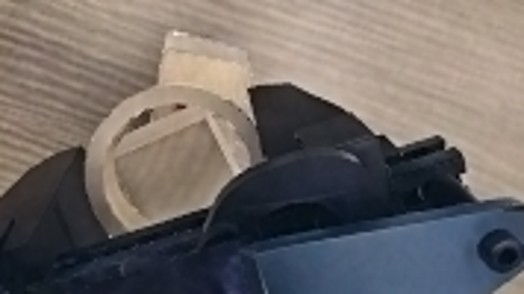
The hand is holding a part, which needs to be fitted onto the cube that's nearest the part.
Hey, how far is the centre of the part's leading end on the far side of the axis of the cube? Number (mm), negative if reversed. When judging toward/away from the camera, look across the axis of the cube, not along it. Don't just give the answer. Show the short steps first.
Leading end at (181, 164), cube at (180, 184)
Gap along the axis ≈ 12.2 mm
Pushed straight on, it lands at (182, 152)
Its miss has a component of 31.2 px towards the camera
Scale that way ≈ 3.54 px/mm
Offset = 31.2 / 3.54 = 8.8 mm
Final answer: -8.8
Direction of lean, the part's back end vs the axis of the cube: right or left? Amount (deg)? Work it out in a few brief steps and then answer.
Leading end at (181, 164)
10 mm back along its center line: (178, 172)
If it were straight, that would be at (179, 176)
The difference has a component of 1.6 px left
At about 4.29 px/mm, that's 1.6 / 4.29 = 0.4 mm
Its back end leans asin(0.4 / 10) = 2° that way, so its leading end points right
Final answer: left, 2°
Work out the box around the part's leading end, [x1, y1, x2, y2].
[97, 82, 264, 244]
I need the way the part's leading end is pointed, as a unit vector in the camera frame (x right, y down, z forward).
[-0.01, -0.10, 0.99]
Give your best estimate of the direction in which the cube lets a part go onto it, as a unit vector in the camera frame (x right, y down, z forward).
[-0.03, -0.20, 0.98]
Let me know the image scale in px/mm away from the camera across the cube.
3.5
